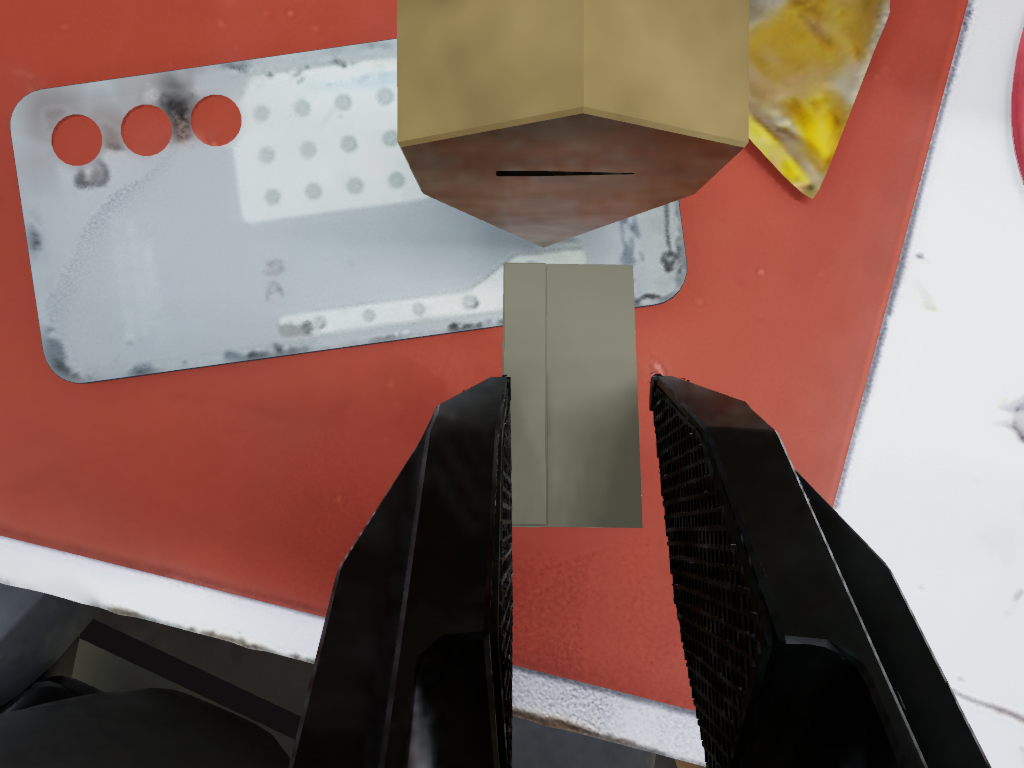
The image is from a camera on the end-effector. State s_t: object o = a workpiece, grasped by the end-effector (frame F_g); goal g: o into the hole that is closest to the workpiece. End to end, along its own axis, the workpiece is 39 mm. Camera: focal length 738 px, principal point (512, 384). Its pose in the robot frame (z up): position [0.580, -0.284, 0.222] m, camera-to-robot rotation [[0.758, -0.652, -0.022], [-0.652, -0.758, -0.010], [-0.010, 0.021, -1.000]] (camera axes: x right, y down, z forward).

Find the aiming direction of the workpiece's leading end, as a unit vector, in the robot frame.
[0.63, 0.72, -0.28]
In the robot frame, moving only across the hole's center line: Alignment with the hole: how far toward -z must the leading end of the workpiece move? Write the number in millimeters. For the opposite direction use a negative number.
1.7
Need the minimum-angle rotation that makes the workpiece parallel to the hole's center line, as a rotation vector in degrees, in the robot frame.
[12, -11, 0]
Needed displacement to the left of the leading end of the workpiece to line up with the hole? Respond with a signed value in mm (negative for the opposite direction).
0.5
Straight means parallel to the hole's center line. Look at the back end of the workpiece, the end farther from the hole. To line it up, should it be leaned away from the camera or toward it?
Away
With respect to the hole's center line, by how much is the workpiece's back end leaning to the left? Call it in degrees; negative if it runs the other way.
-1
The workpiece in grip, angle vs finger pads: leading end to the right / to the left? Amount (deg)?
0°
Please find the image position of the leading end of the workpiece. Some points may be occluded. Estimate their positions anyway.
(568, 264)
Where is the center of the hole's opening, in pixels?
(565, 173)
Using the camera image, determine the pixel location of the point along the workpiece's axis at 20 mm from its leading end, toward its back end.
(569, 392)
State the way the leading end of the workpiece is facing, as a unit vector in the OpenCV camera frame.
[0.01, -0.97, 0.26]
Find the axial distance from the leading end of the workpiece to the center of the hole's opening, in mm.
14.0
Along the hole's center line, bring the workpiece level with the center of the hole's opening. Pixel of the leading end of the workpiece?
(568, 170)
